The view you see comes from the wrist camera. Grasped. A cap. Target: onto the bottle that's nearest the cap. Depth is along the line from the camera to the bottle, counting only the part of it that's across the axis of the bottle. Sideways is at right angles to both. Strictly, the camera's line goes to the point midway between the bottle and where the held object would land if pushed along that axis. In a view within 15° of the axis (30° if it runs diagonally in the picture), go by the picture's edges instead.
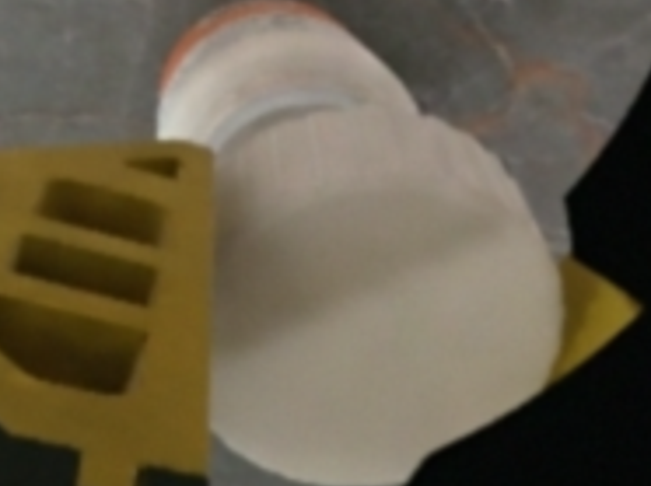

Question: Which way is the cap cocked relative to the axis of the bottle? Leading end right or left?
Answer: Right
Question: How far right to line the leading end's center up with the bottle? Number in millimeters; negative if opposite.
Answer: -2.7
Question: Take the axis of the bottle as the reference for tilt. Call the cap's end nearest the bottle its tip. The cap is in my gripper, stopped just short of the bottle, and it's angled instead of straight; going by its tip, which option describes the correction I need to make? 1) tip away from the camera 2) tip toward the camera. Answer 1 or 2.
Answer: 1
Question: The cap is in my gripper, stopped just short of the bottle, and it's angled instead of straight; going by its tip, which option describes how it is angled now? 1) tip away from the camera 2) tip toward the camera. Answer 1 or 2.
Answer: 2
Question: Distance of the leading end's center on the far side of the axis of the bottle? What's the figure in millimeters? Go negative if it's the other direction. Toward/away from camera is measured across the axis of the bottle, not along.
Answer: -0.1
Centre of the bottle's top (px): (310, 213)
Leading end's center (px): (356, 270)
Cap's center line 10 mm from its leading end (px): (367, 319)
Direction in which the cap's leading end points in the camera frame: [-0.08, -0.50, 0.86]
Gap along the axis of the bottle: 27.1 mm
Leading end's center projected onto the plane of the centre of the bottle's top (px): (328, 205)
